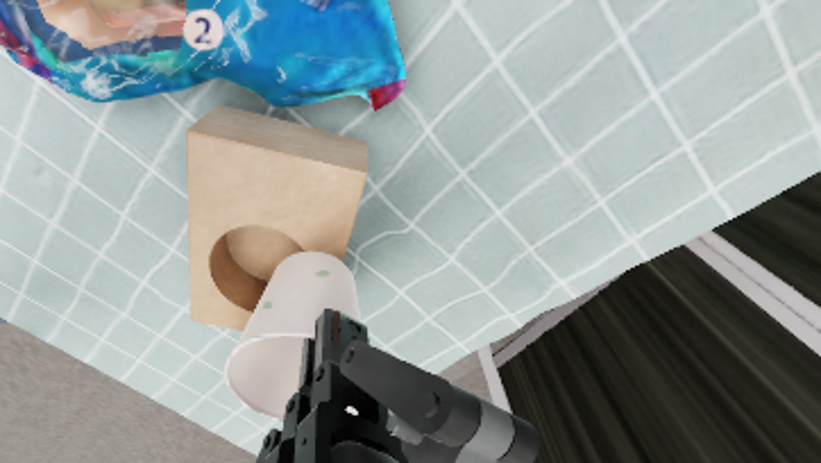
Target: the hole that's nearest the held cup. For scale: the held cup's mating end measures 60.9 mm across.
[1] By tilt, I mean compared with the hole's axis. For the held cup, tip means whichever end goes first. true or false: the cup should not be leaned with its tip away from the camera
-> false
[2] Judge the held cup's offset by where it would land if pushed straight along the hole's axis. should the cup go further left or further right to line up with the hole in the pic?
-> further left
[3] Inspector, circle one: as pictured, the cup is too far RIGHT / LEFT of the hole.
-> Right
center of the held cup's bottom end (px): (314, 284)
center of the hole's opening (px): (261, 273)
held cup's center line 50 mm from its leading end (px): (304, 343)
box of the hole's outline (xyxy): [208, 225, 313, 314]
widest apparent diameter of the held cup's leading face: 81 px
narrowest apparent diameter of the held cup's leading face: 63 px
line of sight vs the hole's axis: 36°
